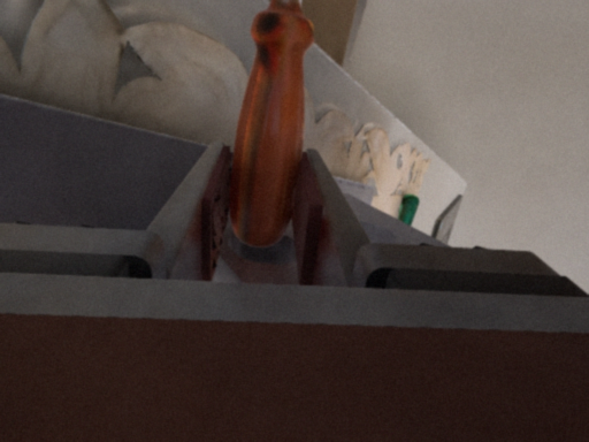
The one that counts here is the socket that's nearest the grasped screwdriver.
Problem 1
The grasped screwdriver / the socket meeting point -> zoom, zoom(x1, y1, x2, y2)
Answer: zoom(80, 0, 440, 360)
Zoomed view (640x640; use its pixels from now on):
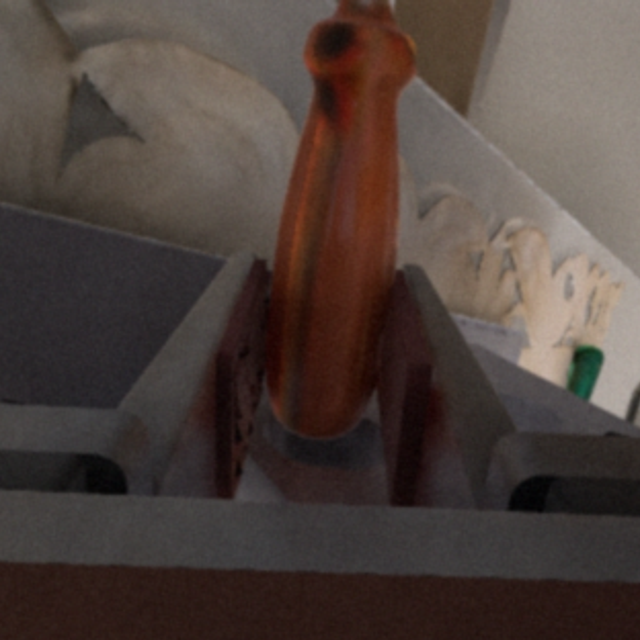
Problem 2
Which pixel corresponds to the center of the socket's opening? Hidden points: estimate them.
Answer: (332, 437)
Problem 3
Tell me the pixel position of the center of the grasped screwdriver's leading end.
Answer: (315, 429)
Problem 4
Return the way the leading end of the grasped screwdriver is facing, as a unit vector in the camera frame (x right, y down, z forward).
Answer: [-0.15, 0.91, 0.39]
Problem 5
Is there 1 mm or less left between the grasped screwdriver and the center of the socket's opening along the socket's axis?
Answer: Yes
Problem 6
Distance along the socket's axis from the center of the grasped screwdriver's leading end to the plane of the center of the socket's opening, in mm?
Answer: 0 mm
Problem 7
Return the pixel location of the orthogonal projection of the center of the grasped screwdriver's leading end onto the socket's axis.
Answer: (332, 435)
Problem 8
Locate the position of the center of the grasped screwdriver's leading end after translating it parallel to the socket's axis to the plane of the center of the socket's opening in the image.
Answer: (315, 430)
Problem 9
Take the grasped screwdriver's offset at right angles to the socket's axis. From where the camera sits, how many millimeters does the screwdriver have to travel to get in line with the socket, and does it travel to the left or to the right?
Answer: 3 mm, to the right
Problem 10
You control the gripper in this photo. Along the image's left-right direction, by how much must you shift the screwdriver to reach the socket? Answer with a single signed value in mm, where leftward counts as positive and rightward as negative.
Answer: -3 mm
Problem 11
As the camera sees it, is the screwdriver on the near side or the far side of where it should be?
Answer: the far side
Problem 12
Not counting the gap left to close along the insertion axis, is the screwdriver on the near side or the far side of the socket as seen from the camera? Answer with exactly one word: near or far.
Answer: far
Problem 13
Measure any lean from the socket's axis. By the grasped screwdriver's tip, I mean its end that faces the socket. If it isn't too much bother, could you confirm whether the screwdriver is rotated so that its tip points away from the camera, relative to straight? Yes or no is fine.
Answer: Yes
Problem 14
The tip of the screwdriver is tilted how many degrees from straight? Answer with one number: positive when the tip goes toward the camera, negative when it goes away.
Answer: -2°
